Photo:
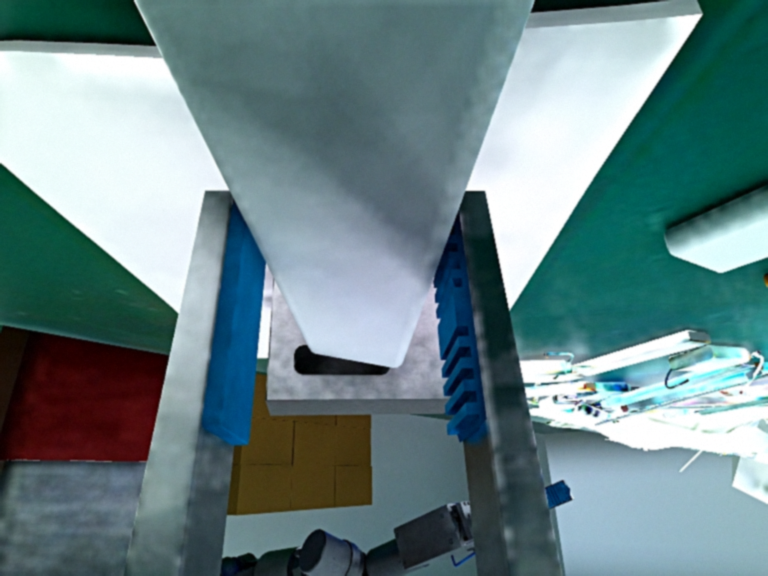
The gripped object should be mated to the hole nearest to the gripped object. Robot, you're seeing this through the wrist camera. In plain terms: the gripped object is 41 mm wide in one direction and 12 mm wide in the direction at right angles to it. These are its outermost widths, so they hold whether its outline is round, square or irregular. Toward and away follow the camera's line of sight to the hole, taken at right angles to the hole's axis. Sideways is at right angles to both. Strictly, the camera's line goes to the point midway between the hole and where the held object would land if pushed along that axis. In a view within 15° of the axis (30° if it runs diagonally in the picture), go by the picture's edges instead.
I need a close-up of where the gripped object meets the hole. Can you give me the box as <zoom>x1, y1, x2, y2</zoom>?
<zoom>190, 110, 520, 440</zoom>
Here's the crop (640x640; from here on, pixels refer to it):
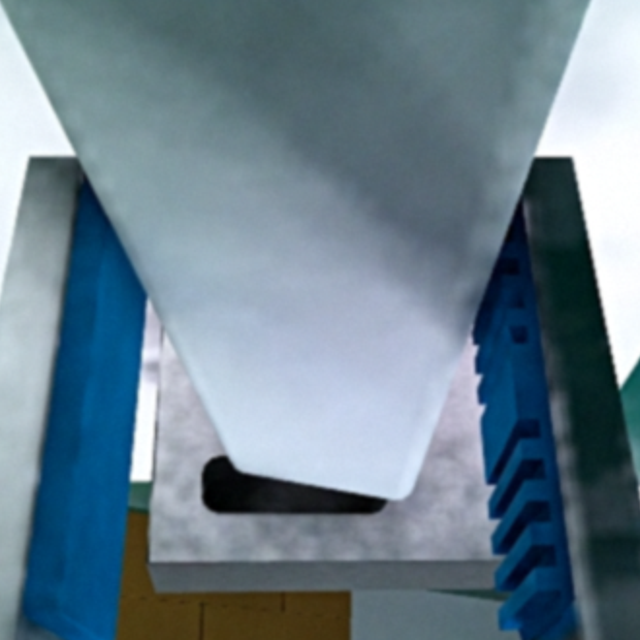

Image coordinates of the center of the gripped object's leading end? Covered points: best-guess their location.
(323, 459)

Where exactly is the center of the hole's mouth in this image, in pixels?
(296, 484)

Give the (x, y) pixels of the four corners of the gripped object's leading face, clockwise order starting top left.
(238, 417), (420, 449), (411, 503), (225, 469)

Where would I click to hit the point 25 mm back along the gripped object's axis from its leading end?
(321, 429)

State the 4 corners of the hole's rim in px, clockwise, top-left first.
(202, 455), (387, 458), (389, 514), (200, 513)

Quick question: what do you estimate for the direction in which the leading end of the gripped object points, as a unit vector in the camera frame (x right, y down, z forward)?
[-0.04, 0.35, 0.93]

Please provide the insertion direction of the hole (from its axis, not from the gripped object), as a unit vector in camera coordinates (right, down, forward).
[-0.18, 0.39, 0.91]

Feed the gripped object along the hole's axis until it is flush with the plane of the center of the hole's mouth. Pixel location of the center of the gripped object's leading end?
(318, 469)

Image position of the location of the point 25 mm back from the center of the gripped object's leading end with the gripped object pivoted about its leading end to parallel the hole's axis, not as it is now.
(339, 424)

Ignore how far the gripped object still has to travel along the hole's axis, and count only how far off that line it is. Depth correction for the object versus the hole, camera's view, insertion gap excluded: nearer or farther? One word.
nearer

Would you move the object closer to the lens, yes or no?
Yes

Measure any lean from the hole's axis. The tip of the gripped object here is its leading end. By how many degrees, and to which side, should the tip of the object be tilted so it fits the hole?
7° to the left

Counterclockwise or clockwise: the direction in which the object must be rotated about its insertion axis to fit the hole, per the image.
counterclockwise

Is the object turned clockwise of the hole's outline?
Yes.

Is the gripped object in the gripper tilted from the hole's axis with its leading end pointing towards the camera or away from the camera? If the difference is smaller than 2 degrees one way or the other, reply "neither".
away

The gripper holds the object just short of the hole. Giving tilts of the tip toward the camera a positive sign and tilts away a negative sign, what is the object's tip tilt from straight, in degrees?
-5°

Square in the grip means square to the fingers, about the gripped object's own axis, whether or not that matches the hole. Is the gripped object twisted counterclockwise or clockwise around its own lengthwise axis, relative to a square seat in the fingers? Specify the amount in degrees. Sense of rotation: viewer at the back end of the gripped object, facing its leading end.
12 degrees clockwise
